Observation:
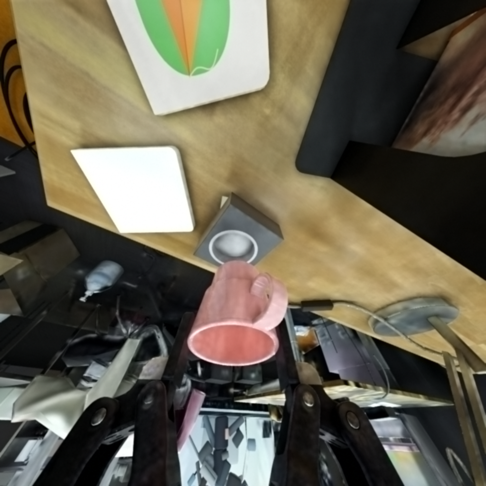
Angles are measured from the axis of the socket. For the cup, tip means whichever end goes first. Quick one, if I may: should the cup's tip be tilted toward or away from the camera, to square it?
Toward
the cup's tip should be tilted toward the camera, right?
yes
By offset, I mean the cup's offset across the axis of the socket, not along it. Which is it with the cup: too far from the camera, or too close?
Too far from the camera, 6 mm.
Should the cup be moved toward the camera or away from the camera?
toward the camera
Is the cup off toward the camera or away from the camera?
away from the camera
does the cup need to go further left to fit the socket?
yes
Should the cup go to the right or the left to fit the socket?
It should go to the left.
